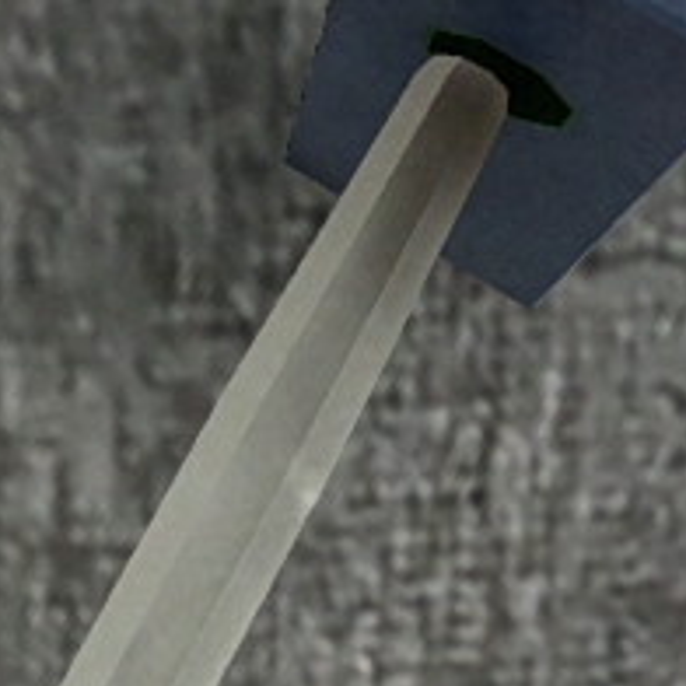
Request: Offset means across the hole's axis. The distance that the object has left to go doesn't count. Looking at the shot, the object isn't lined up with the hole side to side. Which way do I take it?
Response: Right
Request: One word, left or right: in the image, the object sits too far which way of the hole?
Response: left
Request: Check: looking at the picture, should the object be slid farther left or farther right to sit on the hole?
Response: Farther right
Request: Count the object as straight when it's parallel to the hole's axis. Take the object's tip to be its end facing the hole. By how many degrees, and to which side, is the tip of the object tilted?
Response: 3° to the left
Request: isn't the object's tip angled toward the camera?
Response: no
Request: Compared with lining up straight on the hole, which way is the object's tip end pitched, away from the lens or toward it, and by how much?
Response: Away from the lens, 2°
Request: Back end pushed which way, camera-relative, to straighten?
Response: Away from the camera.
